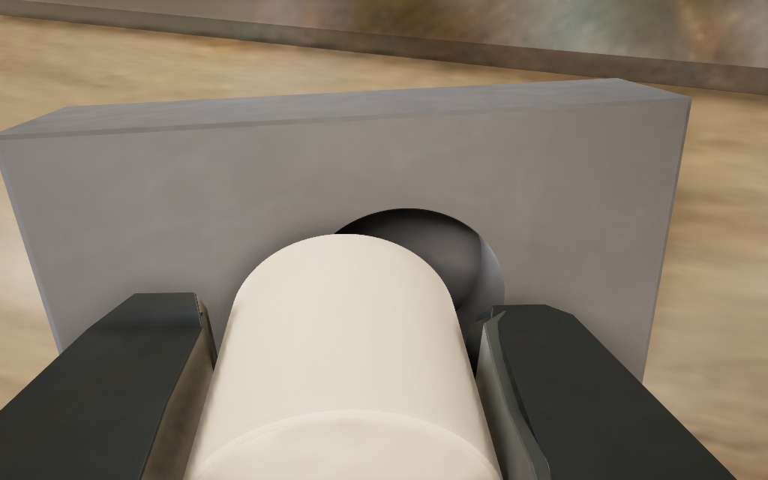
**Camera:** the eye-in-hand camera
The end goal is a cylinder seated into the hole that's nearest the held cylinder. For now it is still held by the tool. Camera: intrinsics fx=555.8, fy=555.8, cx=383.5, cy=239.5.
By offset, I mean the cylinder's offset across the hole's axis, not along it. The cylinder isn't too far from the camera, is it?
No, it isn't.
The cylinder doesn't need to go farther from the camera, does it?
Yes, it does.
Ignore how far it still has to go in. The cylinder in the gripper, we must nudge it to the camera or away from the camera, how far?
Away from the camera, 4.0 mm.
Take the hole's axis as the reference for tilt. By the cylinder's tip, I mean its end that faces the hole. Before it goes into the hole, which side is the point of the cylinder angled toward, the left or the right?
It's angled toward the right.
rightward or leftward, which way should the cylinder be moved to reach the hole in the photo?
rightward
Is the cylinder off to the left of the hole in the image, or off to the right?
It's off to the left.
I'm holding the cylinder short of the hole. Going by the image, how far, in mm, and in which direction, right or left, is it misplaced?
9.0 mm, left
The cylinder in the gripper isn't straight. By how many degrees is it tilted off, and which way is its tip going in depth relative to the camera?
5°, tip toward the camera
